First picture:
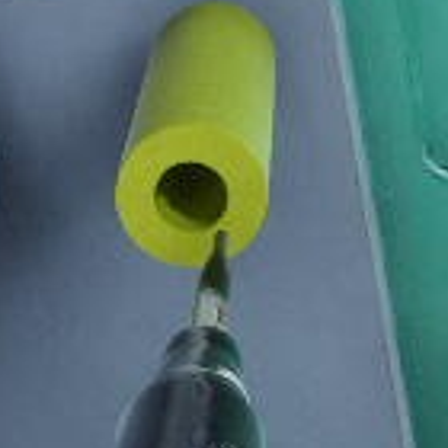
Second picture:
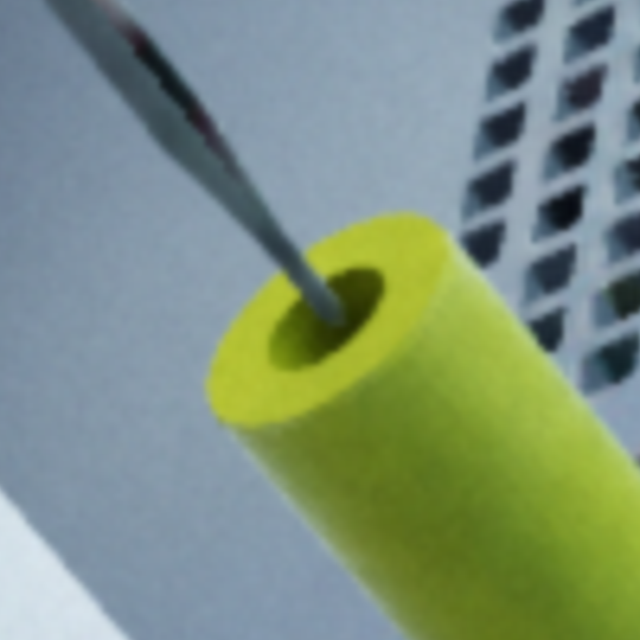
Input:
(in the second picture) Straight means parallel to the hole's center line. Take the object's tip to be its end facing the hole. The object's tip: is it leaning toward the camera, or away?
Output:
toward

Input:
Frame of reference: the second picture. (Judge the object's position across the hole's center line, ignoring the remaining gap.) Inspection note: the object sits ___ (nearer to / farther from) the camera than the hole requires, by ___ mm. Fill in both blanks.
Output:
Nearer to, 4.8 mm

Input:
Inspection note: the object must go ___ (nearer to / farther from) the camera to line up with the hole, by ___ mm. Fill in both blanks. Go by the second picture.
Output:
Farther from, 4.8 mm
